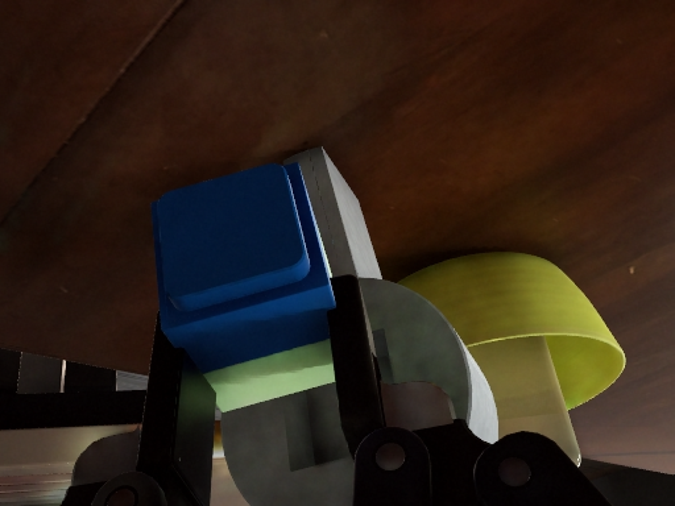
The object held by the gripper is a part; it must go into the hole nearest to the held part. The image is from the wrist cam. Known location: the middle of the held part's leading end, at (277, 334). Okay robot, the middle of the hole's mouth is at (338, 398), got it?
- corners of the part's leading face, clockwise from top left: (205, 297), (328, 263), (358, 375), (221, 413)
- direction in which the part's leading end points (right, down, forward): [0.16, 0.57, 0.81]
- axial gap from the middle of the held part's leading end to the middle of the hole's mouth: 34.2 mm
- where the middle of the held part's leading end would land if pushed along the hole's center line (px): (332, 379)
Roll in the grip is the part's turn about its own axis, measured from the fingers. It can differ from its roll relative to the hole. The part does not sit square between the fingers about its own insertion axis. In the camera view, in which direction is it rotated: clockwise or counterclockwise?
Counterclockwise
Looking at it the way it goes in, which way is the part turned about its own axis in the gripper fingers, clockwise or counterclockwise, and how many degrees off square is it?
6° counterclockwise
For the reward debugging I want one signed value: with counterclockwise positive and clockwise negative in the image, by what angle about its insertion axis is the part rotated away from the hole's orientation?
5°
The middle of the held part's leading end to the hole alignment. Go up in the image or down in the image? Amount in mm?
down, 5.6 mm
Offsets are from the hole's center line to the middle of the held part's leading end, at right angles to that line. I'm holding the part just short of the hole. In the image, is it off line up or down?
up
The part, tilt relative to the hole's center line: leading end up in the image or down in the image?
down
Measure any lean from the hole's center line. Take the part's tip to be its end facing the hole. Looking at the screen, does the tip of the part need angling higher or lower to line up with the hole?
Higher
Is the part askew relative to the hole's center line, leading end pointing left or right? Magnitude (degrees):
left, 12 degrees
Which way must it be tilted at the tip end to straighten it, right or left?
right
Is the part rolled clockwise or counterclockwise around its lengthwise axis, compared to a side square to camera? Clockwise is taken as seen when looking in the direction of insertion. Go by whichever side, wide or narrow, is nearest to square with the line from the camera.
clockwise
